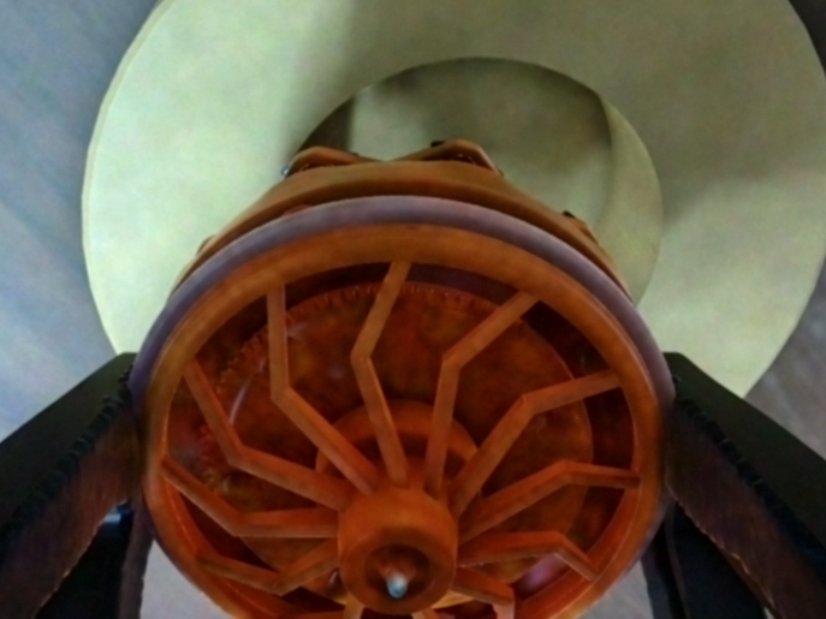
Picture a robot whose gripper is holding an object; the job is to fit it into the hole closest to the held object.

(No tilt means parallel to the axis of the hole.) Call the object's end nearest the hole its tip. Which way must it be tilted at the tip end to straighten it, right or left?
left
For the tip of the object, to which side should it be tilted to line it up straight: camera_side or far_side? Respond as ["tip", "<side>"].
["tip", "camera_side"]
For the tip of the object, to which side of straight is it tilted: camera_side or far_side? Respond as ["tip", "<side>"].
["tip", "far_side"]
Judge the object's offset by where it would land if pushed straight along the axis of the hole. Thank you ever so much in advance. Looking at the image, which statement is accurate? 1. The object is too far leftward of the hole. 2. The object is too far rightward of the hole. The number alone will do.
1
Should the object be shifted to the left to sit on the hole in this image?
No
